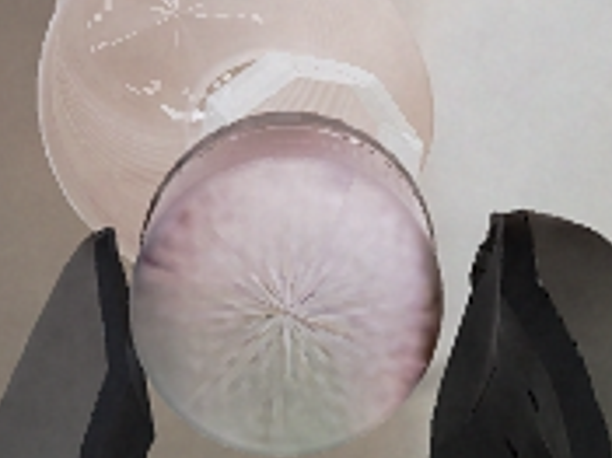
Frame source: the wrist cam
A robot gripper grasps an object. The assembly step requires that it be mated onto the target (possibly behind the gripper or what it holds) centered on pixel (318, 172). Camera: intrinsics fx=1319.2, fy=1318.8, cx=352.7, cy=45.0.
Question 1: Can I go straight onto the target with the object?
No. Swing the object's tail end 9 degrees to the right, pivoting on its leading end. Move the object 6 mm to the right and 7 mm toward the top of the picture. Then guide it straight on.
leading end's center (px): (288, 255)
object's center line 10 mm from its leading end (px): (290, 280)
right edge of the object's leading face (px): (434, 253)
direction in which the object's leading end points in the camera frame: [-0.07, -0.11, 0.99]
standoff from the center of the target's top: 11 mm
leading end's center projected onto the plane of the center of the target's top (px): (270, 232)
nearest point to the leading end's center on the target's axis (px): (339, 190)
